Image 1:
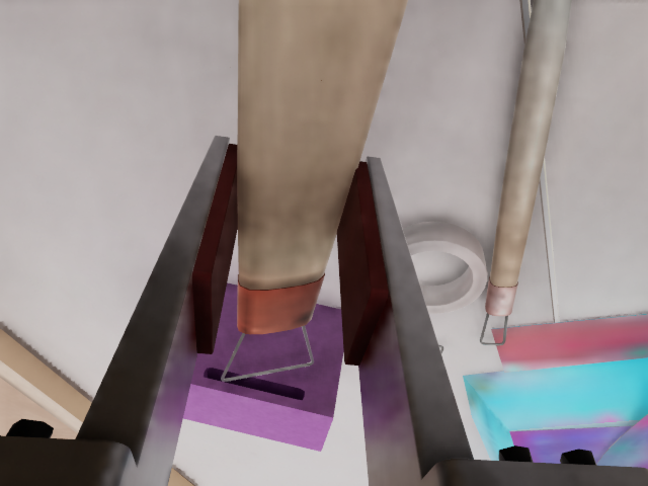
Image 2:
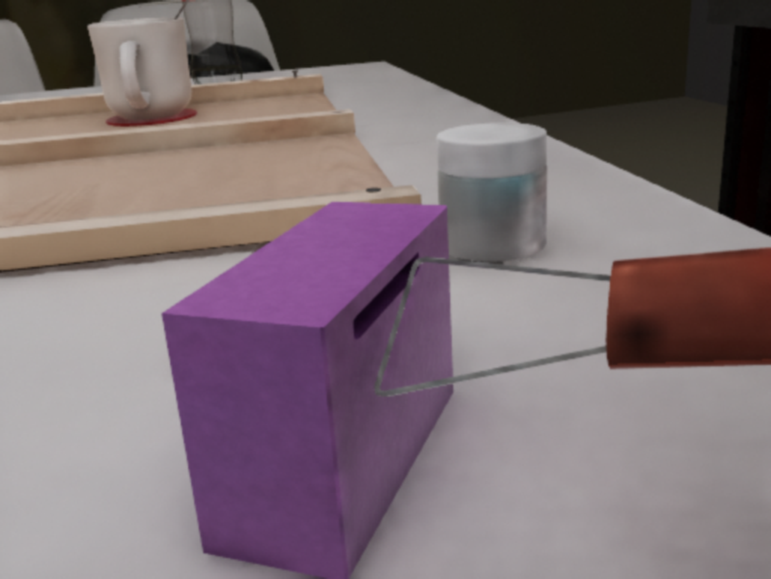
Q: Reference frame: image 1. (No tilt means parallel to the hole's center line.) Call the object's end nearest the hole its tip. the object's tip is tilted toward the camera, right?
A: no

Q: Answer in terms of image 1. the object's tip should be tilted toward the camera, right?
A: yes

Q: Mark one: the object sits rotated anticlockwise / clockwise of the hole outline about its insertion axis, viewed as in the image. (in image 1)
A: anticlockwise

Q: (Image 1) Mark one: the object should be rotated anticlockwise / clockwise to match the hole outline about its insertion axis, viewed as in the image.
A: clockwise

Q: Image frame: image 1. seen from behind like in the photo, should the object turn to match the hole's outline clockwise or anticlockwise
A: clockwise

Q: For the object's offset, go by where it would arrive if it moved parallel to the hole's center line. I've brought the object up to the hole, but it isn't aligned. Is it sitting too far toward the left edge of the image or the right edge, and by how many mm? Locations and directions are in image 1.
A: The right edge, 5.6 mm

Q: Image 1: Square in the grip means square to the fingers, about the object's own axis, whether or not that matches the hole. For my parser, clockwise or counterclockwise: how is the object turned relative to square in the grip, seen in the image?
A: counterclockwise

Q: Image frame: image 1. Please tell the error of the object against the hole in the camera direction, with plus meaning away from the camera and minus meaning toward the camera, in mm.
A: +4.3 mm

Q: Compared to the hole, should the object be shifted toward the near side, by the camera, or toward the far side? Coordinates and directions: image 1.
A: Toward the near side, 4.3 mm.

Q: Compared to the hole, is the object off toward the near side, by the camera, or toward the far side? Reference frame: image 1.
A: Toward the far side, 4.3 mm.
